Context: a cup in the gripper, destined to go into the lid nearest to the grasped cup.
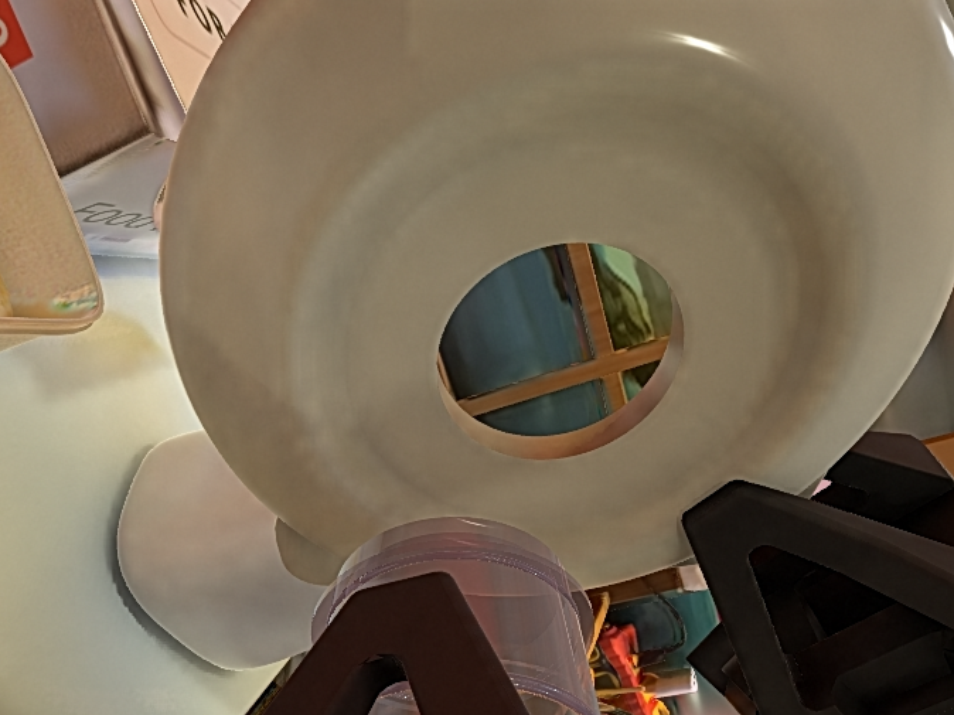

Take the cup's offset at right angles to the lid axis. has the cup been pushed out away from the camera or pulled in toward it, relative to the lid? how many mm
pushed out away from the camera, 19.5 mm
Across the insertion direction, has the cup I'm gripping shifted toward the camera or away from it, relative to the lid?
It has shifted away from the camera.
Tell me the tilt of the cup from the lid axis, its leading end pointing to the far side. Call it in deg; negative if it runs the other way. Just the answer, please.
+0.6
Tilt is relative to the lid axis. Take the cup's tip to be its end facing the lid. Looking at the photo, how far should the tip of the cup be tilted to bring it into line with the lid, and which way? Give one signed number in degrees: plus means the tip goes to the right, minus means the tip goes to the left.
-1.6°
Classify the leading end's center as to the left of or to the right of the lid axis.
left
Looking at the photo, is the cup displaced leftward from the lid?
Yes
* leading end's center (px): (451, 599)
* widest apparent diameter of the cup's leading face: 234 px
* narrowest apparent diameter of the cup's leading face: 147 px
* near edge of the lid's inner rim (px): (543, 89)
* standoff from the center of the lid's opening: 27.8 mm
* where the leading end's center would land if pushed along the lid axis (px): (443, 489)
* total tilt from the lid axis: 1.8°
